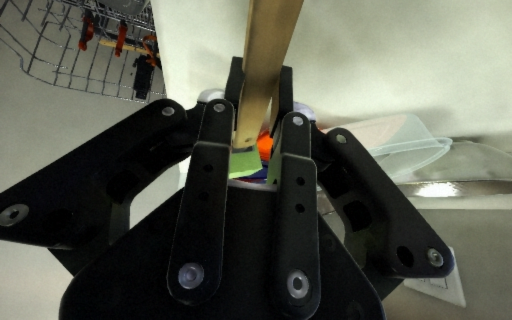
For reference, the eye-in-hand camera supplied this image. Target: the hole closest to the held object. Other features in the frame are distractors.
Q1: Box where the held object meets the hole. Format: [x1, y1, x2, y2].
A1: [200, 80, 300, 180]
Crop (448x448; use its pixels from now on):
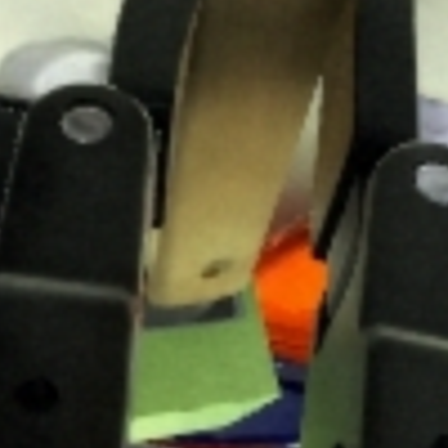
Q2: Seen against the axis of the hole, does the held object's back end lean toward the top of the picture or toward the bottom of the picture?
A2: Up
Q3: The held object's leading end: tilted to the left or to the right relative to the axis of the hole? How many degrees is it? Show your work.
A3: Leading end at [195, 291]
50 mm back along its center line: [221, 175]
If it were straight, that would be at [275, 199]
The difference has a component of 52.4 px to the left
At about 5.47 px/mm, that's 52.4 / 5.47 = 9.6 mm
Its back end leans asin(9.6 / 50) = 11° that way, so its leading end points to the right
=> 11° right
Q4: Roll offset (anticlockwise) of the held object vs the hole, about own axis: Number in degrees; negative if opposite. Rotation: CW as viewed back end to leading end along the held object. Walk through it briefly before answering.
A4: Across its leading end, its midline runs from [151, 298] to [238, 283]
Matched to the hole, that would run from [151, 298] to [238, 283]
So it's rolled about 0°
=> 0
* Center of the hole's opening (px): [184, 307]
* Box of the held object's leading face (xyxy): [150, 274, 239, 308]
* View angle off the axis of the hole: 24°
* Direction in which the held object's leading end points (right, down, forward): [-0.16, 0.32, 0.93]
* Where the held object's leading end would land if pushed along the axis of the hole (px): [184, 303]
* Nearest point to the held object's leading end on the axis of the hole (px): [196, 294]
